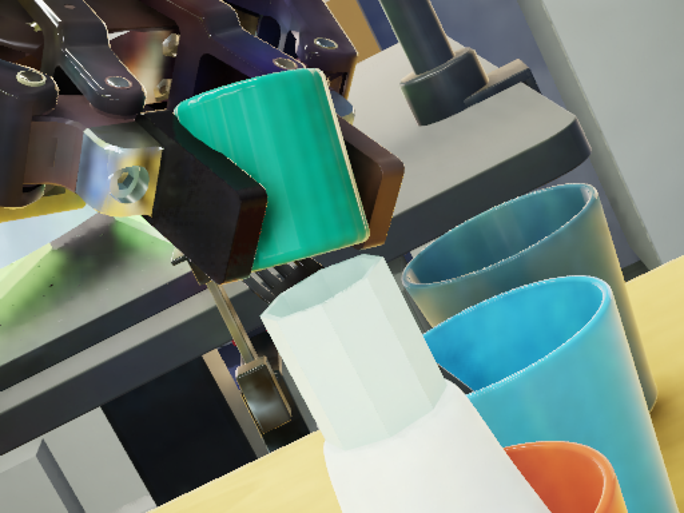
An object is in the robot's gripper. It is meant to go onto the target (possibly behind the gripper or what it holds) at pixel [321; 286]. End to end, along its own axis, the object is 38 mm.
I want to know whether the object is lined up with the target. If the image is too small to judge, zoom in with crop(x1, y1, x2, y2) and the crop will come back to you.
crop(80, 0, 450, 370)
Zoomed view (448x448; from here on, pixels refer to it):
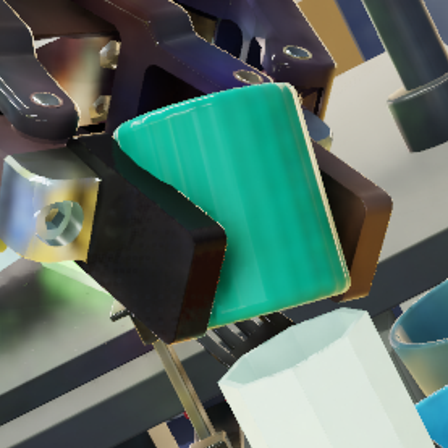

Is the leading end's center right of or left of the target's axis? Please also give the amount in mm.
left, 2.7 mm

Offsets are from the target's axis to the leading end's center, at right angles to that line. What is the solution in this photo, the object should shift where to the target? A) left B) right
B

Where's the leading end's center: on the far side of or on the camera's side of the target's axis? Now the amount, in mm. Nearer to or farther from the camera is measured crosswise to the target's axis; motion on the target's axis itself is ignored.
far side, 2.1 mm

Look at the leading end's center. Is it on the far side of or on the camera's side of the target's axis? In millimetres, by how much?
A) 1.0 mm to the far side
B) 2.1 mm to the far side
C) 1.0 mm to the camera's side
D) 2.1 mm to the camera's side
B

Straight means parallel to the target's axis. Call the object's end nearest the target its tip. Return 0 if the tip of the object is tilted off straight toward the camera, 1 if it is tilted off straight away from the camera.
0

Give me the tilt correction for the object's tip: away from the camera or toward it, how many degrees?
Away from the camera, 11°

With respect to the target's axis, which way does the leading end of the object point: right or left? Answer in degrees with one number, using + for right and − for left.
-12

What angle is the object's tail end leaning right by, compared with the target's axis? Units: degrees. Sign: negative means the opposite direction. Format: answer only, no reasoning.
12

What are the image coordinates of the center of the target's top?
[291, 346]

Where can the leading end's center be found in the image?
[258, 315]

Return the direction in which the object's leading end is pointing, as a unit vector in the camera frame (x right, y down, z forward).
[0.26, 0.97, 0.02]

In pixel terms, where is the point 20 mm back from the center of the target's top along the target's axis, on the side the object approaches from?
[240, 247]

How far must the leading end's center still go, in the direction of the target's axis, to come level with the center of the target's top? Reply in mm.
7.3 mm

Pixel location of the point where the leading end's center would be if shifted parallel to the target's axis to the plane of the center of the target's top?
[276, 351]
